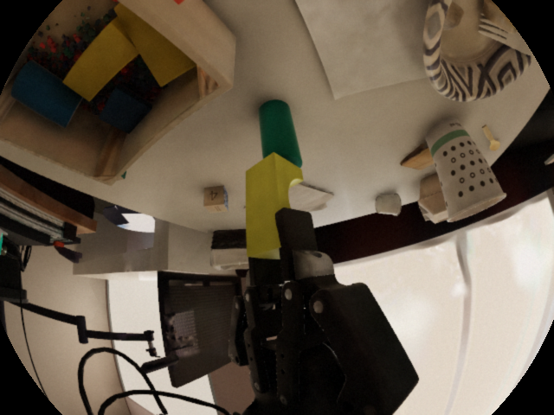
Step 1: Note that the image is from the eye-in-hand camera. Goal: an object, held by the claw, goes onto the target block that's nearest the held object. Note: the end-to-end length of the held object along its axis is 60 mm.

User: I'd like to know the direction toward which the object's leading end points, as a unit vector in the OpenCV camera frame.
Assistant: [-0.08, -0.91, 0.42]

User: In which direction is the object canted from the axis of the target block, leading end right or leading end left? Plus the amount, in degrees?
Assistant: right, 2°

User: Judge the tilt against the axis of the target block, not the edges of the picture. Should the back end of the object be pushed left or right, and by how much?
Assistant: Right, 2°

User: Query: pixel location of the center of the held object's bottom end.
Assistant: [273, 170]

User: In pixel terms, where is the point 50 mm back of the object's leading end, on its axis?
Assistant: [279, 238]

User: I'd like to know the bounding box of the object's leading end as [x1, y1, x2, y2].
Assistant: [245, 151, 302, 184]

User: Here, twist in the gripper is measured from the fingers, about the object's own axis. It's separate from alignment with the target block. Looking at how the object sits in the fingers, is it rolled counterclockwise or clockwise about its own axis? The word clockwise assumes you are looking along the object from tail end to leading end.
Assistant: clockwise

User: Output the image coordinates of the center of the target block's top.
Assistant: [283, 166]

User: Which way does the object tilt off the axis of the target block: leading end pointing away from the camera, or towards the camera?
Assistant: away

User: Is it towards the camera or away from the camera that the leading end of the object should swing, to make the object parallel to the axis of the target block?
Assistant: towards

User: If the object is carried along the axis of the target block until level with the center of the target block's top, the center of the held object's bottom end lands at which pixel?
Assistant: [273, 166]

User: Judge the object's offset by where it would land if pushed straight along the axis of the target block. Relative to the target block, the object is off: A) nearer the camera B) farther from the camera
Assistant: A

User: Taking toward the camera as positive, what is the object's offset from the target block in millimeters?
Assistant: 2.6 mm

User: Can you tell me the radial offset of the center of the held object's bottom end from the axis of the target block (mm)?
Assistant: 7.7 mm
